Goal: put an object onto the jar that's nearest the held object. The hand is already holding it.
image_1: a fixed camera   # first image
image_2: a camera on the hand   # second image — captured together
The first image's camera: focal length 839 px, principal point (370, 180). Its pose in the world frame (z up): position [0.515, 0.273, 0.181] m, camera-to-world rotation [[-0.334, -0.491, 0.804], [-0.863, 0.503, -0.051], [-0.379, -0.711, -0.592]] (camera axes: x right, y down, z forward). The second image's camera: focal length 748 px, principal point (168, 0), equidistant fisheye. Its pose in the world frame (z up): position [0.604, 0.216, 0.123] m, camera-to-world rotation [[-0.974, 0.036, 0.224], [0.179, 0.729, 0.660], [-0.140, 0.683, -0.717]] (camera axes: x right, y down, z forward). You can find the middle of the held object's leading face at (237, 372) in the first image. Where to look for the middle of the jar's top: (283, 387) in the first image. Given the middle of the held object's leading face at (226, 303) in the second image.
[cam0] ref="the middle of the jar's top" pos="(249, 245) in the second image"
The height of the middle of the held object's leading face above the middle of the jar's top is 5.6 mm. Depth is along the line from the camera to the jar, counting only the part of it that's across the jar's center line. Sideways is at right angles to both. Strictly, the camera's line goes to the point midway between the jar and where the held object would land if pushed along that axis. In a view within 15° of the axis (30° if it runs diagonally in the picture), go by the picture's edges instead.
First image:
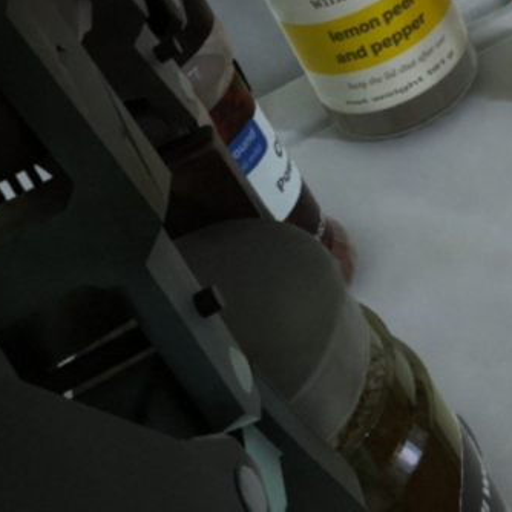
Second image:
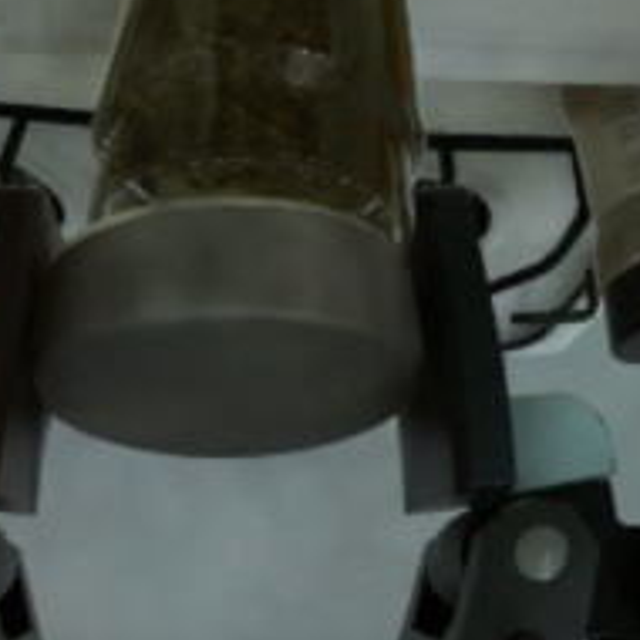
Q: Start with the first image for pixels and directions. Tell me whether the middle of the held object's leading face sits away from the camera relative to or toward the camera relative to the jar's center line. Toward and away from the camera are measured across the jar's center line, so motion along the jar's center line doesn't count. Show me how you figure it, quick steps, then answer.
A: The first image: leading end at (237, 372), jar at (283, 387)
The second image: leading end at (226, 303), jar at (249, 245)
Let g be the gap along the axis, d the offset away from the first image's camera, and s the offset to the right in the first image
s ≈ -4.2 mm
In the first image it looks 6.7 mm out along the axis: 0.71 g + 0.7 d + 0.01 s = 6.7
In the second image it looks -2.1 mm across the axis (right is positive): -0.93 d - 0.37 s = -2.1
Solving: g = 5.6 mm, d = 3.9 mm
Answer: Away
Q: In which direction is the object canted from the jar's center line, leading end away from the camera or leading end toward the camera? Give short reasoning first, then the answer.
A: If it were straight, the object would be seen about 48° from end-on
It's seen about 41° from end-on
Its back end leans 48 - 41 = 7° toward the camera, so its leading end points away from the camera
Answer: Away
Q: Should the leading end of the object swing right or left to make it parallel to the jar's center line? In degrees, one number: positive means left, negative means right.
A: -3
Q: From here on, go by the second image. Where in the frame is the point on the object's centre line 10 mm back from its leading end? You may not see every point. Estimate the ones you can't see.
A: (226, 377)
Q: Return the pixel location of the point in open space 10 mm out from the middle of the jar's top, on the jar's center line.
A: (242, 321)
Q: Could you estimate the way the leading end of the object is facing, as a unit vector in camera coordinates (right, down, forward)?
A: [0.04, -0.62, 0.79]
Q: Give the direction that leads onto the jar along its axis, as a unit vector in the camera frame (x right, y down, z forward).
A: [0.14, -0.68, 0.72]
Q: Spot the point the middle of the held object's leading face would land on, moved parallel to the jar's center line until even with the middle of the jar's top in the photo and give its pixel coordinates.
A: (230, 263)
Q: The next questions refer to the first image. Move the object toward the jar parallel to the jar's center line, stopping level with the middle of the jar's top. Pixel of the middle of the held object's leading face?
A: (253, 391)
